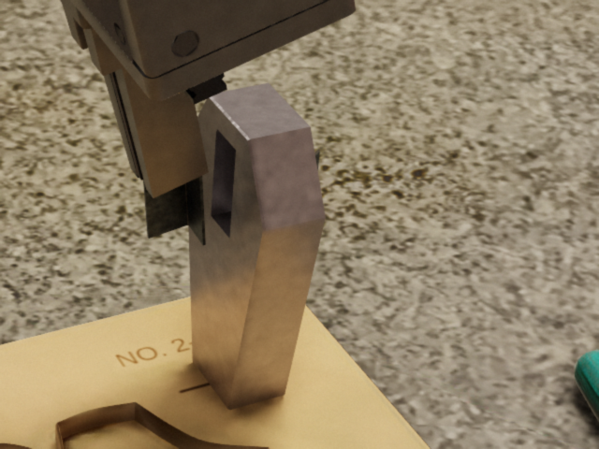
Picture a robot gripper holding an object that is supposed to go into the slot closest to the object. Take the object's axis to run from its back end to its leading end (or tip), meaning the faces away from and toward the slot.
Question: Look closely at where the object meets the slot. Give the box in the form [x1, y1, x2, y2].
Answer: [70, 90, 280, 300]
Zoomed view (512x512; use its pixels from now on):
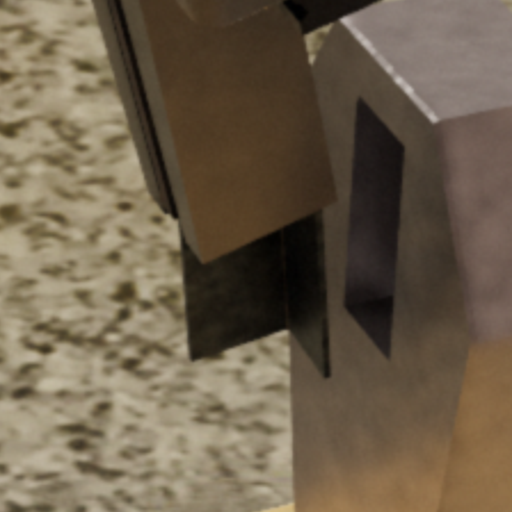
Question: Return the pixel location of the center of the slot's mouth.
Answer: (373, 228)
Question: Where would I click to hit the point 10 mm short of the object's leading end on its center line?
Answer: (217, 292)
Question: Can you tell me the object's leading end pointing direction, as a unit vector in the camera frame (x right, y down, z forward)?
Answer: [0.89, -0.32, 0.34]
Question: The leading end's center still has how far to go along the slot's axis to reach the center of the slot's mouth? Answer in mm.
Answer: 7.5 mm
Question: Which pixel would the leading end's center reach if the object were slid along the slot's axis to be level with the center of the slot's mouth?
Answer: (372, 247)
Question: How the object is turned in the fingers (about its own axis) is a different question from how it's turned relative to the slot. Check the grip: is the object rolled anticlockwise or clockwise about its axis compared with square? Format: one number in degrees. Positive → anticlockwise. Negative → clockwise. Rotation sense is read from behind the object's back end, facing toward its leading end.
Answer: -2
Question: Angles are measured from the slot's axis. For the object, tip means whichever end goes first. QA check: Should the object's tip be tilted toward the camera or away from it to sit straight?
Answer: The tip should be tilted 5° away from the camera.
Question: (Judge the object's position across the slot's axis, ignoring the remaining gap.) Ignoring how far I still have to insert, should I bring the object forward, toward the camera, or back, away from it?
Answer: I should bring it forward.
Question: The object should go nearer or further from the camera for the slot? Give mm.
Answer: Nearer, 1.3 mm.
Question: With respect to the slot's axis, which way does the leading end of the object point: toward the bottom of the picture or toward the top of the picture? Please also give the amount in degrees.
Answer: Up, 6 degrees
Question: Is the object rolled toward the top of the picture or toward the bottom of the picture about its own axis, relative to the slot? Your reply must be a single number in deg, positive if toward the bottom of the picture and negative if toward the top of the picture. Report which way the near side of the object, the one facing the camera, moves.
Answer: 6
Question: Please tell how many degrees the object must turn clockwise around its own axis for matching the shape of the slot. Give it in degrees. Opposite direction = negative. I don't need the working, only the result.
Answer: -6
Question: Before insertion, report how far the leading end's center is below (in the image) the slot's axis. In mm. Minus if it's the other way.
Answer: 1.9
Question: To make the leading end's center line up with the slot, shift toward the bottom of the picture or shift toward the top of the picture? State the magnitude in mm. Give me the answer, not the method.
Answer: Up, 1.9 mm
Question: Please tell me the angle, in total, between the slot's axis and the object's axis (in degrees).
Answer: 8 degrees
